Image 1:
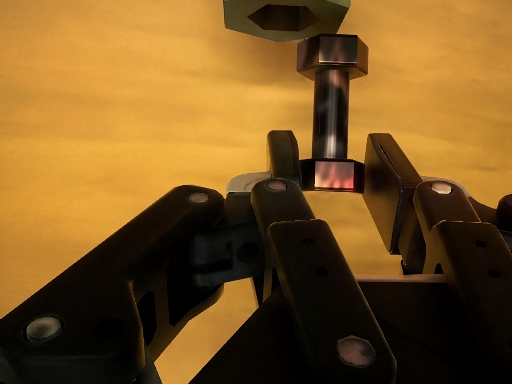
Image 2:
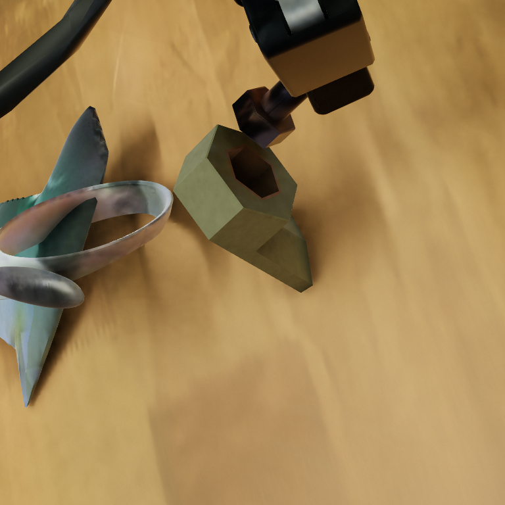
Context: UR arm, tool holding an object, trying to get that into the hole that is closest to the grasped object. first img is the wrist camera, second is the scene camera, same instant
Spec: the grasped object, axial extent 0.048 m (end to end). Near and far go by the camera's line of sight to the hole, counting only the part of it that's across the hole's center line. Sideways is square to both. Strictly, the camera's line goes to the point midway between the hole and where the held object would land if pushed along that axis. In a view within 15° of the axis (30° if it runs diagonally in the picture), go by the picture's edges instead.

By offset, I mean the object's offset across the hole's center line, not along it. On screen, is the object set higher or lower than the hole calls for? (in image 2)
higher
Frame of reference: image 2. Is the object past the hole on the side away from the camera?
Yes
